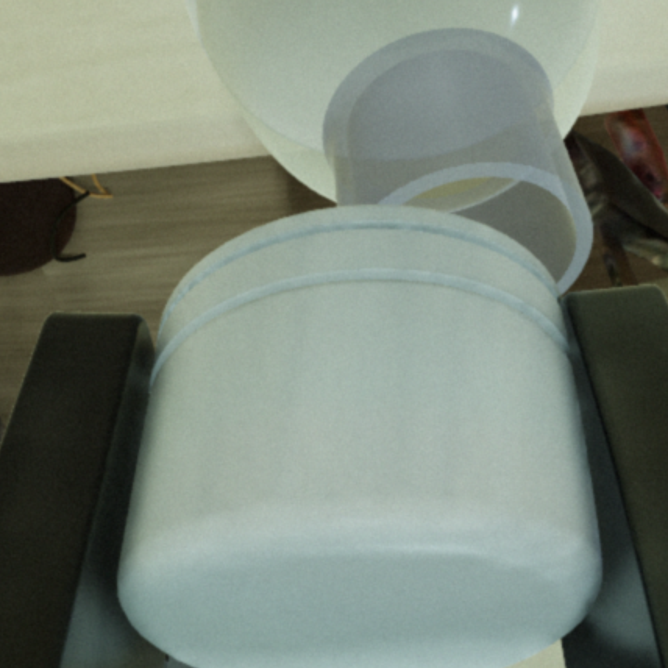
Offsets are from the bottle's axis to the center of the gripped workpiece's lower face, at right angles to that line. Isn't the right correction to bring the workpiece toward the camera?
No
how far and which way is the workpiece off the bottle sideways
10.3 mm left
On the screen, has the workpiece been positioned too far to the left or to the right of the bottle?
It has been positioned too far to the left.
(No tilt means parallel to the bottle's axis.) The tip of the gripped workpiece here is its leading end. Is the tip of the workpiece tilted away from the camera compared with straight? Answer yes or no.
yes
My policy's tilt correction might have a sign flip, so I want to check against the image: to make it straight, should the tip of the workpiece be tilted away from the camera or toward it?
The tip should be tilted toward the camera.
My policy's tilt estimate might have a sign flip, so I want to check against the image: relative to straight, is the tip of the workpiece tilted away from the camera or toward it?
The tip is tilted away from the camera.
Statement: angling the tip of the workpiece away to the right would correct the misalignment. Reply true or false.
false
